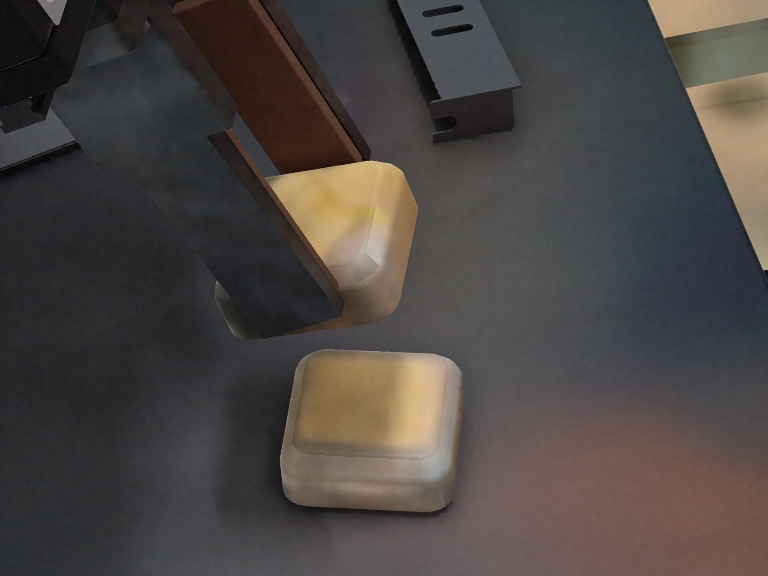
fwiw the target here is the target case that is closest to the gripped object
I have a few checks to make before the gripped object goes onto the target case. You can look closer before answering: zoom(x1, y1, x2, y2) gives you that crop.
zoom(120, 30, 590, 500)
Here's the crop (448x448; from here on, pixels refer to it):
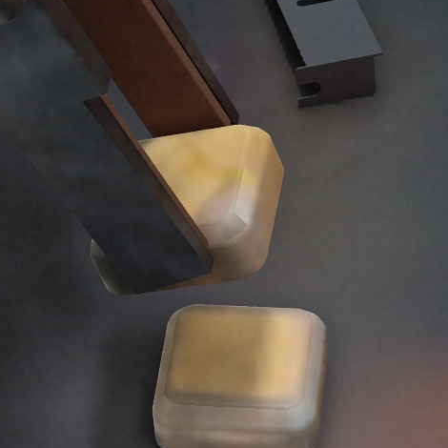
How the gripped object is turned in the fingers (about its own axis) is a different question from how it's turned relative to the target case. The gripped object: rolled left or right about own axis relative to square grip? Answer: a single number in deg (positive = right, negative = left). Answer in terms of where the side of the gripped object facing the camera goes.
-2
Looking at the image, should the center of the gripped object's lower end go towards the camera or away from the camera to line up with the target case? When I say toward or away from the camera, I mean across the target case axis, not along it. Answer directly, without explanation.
Towards
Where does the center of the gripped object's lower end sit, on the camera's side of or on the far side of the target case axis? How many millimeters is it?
Far side, 1.5 mm
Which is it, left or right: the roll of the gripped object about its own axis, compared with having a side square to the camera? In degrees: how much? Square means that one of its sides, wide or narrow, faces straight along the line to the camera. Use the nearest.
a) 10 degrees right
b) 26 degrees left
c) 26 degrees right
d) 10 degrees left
b
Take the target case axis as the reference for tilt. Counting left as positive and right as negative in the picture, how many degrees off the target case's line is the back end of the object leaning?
16°
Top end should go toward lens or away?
toward
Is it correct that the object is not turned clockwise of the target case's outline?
No
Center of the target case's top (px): (239, 354)
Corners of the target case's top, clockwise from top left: (176, 300), (318, 306), (305, 412), (156, 405)
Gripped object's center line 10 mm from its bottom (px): (179, 193)
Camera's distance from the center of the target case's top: 50.0 cm
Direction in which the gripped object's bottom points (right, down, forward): [0.32, 0.70, 0.63]
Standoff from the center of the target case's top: 35.0 mm
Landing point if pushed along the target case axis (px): (208, 352)
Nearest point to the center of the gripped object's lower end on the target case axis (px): (229, 232)
